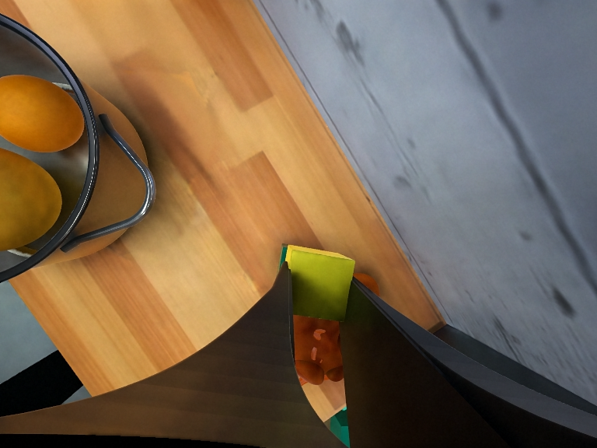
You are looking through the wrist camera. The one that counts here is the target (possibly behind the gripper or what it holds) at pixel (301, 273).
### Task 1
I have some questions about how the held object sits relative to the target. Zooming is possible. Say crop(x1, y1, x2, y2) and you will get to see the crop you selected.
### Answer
crop(230, 210, 360, 340)
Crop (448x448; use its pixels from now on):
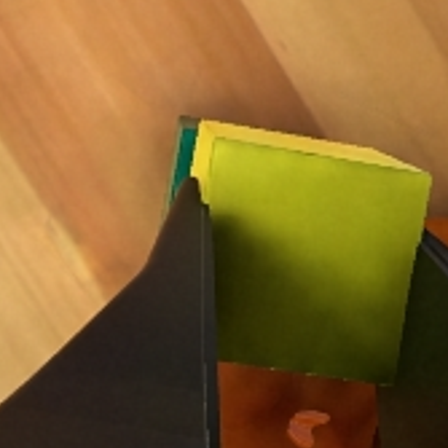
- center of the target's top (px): (247, 218)
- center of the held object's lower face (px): (273, 219)
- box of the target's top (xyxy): [155, 127, 337, 308]
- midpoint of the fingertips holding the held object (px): (283, 213)
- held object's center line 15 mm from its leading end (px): (288, 239)
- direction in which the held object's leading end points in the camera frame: [-0.10, 0.00, 0.99]
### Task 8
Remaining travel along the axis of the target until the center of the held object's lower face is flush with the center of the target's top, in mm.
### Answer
Hard to tell from nearly end-on: probably 12 to 29 mm. A look from the side would help.
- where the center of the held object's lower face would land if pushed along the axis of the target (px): (258, 197)
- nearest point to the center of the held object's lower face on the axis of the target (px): (260, 243)
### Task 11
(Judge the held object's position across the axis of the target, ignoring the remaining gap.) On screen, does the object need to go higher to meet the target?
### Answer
No
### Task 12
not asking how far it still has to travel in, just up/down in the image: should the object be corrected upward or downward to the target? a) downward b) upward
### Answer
a
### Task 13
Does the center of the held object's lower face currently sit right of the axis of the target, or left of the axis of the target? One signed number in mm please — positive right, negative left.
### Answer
2
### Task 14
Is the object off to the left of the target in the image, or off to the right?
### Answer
It's off to the right.
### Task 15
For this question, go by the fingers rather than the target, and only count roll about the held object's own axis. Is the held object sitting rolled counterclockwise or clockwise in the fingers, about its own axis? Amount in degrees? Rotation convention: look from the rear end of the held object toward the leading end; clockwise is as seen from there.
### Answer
1.0° counterclockwise
